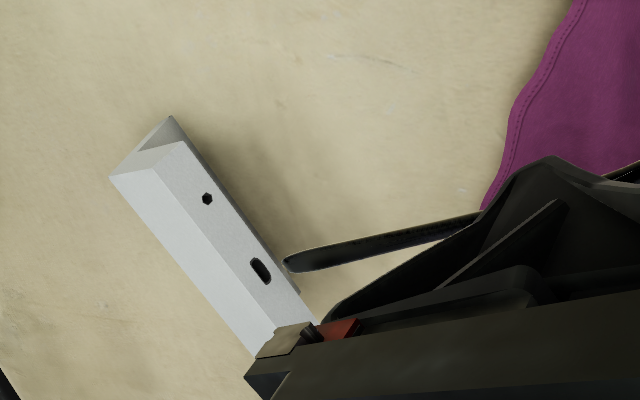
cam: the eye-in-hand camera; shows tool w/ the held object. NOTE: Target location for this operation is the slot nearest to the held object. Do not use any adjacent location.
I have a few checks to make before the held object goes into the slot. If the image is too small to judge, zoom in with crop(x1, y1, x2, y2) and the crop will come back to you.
crop(230, 200, 370, 340)
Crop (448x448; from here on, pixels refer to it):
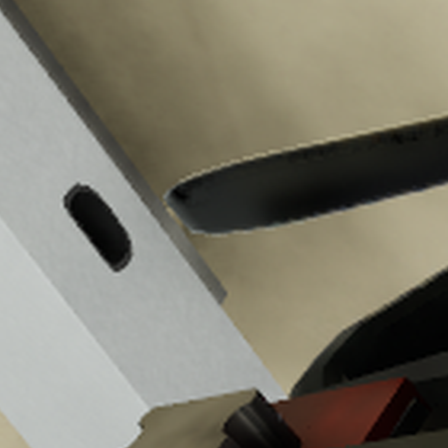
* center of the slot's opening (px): [100, 225]
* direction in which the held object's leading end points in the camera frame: [-0.59, 0.21, 0.78]
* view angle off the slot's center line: 33.3 degrees
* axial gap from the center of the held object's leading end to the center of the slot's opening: 4.3 mm
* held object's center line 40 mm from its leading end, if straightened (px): [401, 222]
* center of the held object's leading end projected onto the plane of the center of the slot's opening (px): [153, 211]

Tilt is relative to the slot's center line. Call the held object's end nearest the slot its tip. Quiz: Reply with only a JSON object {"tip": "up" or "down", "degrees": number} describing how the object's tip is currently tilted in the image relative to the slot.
{"tip": "down", "degrees": 9.4}

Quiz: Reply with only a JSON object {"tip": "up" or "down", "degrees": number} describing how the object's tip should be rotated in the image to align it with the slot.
{"tip": "up", "degrees": 9.4}

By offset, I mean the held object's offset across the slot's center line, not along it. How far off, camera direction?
7.2 mm too far from the camera.

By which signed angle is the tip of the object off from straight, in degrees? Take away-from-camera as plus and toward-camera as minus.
+1.9°

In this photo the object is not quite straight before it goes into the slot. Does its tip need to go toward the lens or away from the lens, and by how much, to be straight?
Toward the lens, 1.9°

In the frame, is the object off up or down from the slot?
up

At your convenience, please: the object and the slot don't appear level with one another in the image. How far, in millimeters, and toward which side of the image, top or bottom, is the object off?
Toward the top, 1.9 mm
